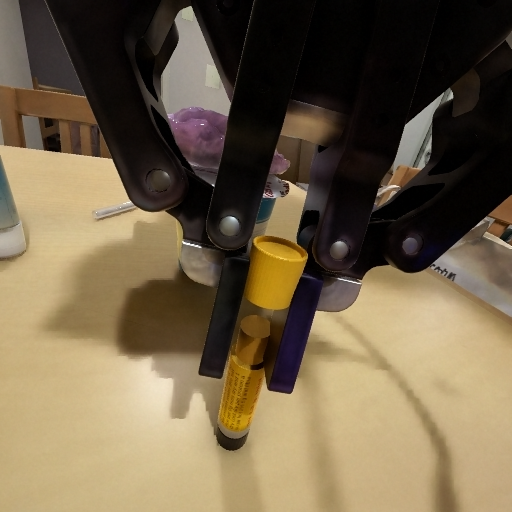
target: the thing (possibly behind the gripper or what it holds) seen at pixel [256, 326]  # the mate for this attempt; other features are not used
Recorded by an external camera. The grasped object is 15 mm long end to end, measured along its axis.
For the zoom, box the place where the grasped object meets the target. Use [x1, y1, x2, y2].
[170, 190, 370, 390]
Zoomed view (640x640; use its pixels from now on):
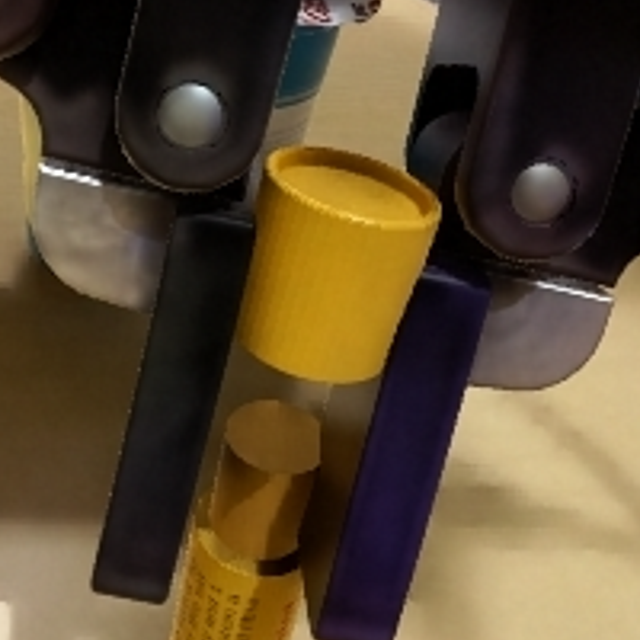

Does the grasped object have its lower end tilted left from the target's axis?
yes

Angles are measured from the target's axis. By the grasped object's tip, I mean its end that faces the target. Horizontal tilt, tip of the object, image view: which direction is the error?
Left

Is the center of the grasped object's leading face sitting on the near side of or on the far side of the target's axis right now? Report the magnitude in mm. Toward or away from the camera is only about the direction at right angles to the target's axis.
8.5 mm to the near side

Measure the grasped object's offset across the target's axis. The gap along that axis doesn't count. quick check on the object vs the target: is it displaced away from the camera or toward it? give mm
toward the camera, 8.5 mm

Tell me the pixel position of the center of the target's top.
(277, 435)

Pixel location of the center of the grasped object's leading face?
(307, 333)

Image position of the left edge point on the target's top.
(226, 422)

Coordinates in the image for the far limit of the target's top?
(285, 402)

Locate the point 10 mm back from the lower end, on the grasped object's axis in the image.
(337, 236)

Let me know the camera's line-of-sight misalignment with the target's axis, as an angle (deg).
49.1

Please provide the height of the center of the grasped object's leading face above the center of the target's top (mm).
19.7

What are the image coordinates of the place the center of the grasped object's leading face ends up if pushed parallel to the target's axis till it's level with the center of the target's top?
(269, 492)
